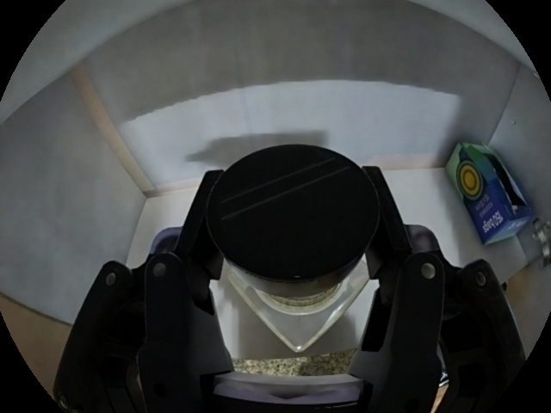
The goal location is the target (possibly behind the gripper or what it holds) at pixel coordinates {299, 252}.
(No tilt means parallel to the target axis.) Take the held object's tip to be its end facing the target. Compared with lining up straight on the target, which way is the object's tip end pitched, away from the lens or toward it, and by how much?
Toward the lens, 3°
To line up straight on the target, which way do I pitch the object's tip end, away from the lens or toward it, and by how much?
Away from the lens, 3°
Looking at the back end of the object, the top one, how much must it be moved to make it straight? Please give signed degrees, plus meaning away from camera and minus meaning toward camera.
-3°
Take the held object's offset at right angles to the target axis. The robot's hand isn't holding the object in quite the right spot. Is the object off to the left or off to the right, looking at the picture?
It's off to the left.
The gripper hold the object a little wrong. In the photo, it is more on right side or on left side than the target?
Left side
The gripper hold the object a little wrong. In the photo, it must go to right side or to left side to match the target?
Right side
